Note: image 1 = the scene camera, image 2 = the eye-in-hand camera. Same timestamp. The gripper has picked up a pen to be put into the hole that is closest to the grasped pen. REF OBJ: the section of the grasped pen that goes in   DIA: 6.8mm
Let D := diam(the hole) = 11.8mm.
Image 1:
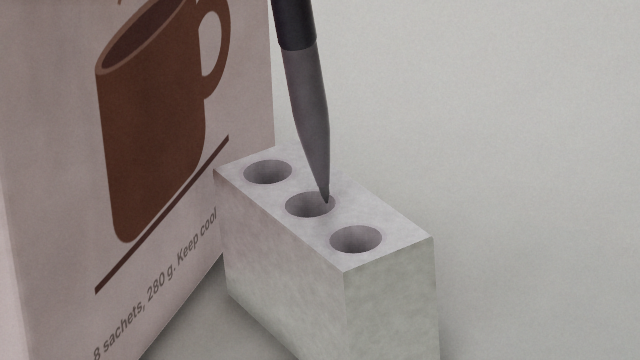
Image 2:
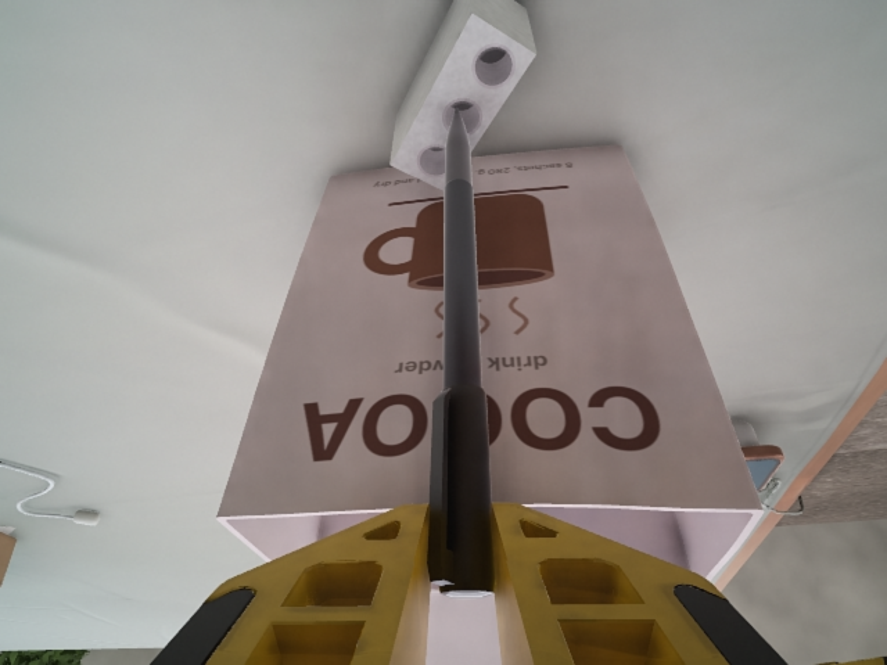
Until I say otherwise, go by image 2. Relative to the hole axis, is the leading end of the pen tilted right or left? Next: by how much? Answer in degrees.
0°
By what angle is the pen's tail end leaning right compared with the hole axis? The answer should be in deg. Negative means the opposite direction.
0
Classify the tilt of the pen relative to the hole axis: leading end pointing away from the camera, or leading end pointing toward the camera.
toward
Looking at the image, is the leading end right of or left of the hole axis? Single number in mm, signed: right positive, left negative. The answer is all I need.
-1.8
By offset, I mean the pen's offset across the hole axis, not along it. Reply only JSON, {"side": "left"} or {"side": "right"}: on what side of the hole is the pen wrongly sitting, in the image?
{"side": "left"}
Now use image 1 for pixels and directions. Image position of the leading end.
(326, 202)
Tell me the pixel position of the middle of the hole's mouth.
(310, 204)
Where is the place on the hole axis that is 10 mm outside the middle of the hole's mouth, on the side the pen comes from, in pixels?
(306, 167)
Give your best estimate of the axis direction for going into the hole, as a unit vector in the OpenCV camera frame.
[0.08, 0.86, 0.50]
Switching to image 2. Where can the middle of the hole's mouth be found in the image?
(462, 117)
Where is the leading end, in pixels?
(456, 108)
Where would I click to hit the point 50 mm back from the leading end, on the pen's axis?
(458, 210)
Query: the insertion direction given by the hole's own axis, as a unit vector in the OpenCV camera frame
[0.01, -0.78, 0.62]
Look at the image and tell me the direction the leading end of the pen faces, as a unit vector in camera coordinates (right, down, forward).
[0.01, -0.83, 0.56]
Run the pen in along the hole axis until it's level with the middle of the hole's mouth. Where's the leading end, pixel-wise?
(456, 108)
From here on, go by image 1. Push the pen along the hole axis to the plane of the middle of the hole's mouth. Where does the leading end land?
(326, 203)
